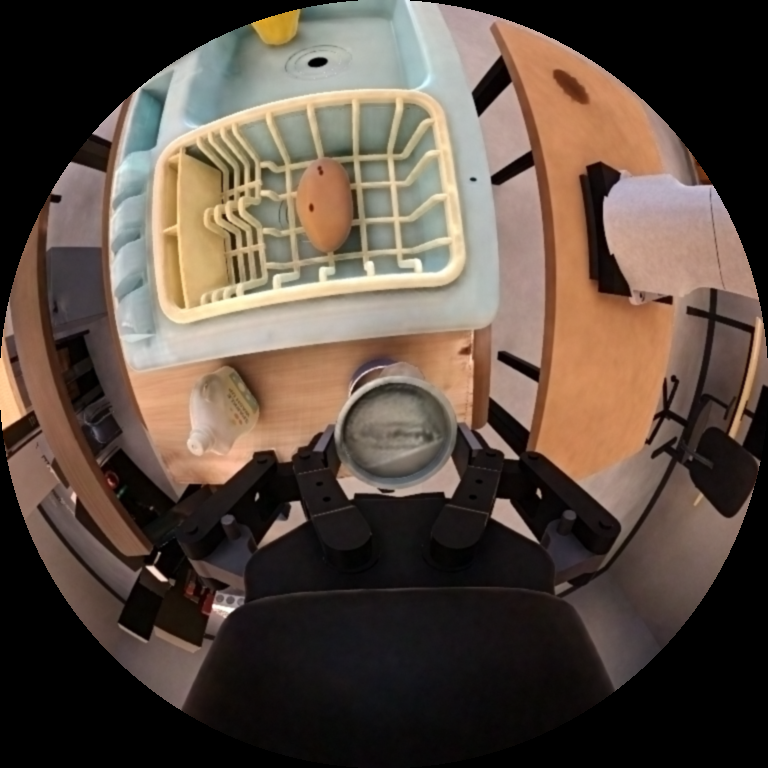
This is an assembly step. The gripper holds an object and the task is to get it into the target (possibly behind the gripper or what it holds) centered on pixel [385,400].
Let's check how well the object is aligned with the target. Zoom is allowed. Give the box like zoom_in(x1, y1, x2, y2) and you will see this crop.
zoom_in(290, 260, 550, 520)
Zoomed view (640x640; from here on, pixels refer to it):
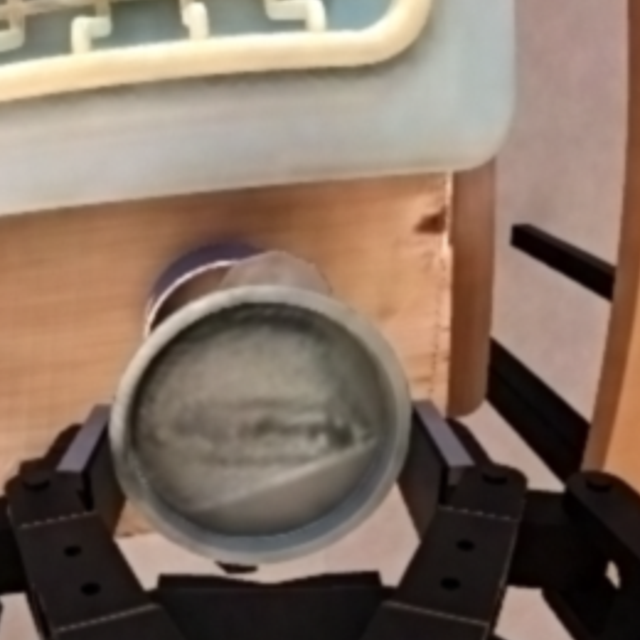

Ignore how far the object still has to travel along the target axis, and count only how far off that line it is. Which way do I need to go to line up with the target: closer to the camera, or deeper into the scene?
Deeper into the scene.

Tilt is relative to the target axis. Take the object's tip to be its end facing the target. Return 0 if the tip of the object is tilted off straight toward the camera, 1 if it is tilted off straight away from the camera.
1

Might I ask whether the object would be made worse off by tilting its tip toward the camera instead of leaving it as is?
No

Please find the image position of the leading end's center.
(260, 423)

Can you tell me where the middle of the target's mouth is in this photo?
(233, 346)

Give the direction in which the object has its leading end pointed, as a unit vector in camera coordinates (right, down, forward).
[-0.08, -0.22, 0.97]

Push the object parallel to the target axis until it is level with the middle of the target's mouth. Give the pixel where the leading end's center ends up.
(223, 301)

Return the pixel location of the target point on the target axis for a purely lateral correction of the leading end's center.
(273, 482)
